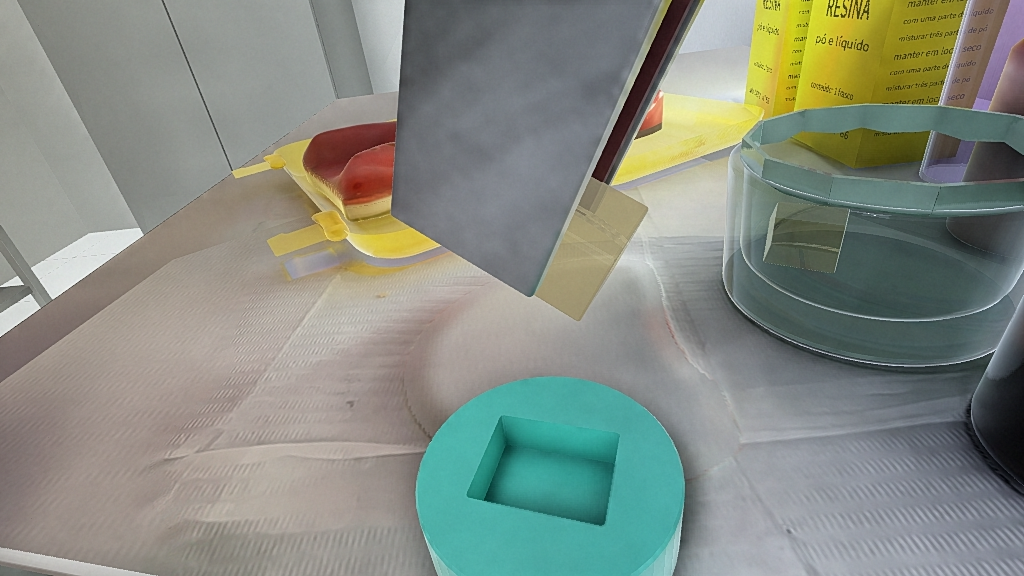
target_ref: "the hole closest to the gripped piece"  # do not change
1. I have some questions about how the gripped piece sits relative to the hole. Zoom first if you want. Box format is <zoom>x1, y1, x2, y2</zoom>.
<zoom>280, 80, 750, 550</zoom>
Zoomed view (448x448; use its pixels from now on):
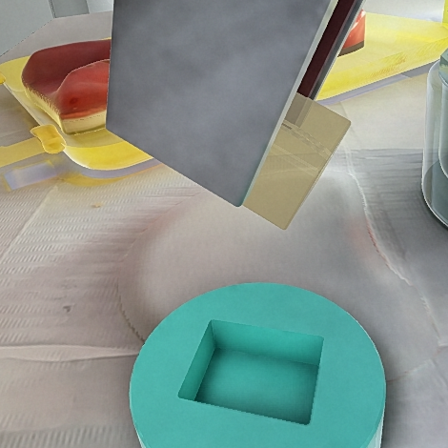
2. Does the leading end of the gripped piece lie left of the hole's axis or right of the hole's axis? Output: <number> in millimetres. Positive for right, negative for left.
3
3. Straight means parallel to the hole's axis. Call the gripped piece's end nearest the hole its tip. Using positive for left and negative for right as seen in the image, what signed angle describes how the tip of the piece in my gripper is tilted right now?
21°
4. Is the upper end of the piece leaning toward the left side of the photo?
No
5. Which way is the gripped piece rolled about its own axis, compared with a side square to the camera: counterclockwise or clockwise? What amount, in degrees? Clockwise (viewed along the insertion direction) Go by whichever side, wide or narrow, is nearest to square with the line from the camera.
clockwise, 11°
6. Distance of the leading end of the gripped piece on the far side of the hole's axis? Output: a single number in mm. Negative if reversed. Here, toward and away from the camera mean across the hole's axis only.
16
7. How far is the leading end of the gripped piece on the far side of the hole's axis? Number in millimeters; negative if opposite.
16
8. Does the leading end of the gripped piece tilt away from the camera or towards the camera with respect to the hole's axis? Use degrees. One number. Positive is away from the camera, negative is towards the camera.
17
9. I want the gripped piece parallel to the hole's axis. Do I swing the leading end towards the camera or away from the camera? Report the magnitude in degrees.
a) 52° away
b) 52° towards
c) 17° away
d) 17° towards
d
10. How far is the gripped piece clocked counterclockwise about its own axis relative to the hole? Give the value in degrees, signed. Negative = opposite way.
-11
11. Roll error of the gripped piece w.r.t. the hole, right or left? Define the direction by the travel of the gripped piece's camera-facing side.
left
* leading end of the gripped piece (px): (252, 173)
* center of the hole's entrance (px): (253, 365)
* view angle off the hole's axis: 39°
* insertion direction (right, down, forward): [0.11, 0.85, 0.52]
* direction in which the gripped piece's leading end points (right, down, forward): [-0.26, 0.65, 0.71]
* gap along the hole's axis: 31 mm
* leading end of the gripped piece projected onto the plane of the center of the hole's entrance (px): (263, 301)
